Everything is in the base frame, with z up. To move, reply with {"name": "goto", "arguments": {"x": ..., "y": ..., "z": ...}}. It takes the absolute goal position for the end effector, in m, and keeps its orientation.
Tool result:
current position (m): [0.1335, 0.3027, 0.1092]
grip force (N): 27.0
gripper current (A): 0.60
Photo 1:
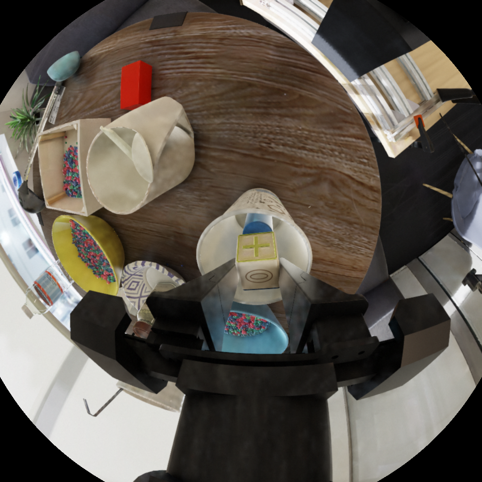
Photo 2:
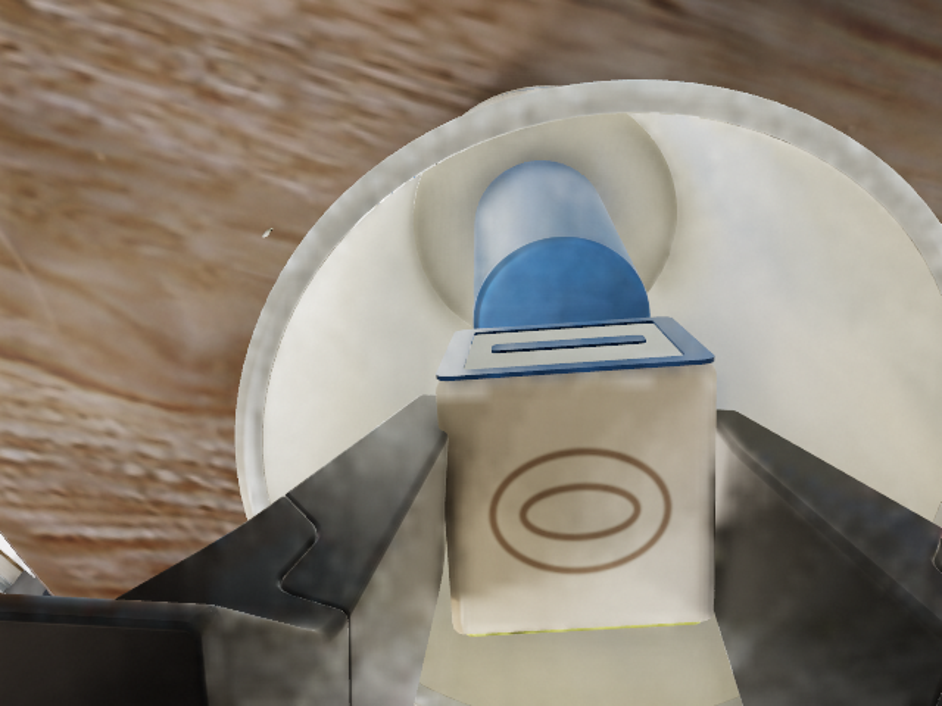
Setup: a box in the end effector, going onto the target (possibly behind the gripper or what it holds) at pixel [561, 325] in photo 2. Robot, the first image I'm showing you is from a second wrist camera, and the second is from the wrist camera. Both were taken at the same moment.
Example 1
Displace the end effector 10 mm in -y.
{"name": "goto", "arguments": {"x": 0.1335, "y": 0.2927, "z": 0.1092}}
